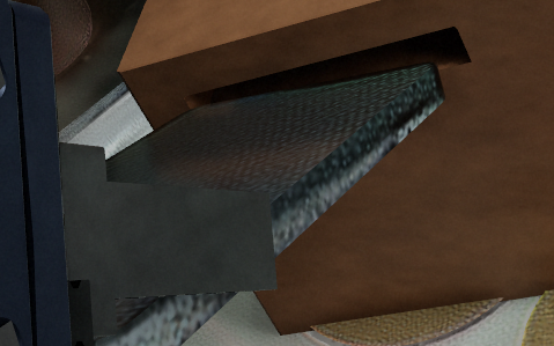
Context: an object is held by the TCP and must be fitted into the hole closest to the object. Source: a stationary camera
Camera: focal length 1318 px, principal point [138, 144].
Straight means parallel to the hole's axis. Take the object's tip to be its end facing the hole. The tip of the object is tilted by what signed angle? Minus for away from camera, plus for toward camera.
-16°

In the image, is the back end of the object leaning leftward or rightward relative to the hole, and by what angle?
Leftward, 19°

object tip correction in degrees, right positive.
-19
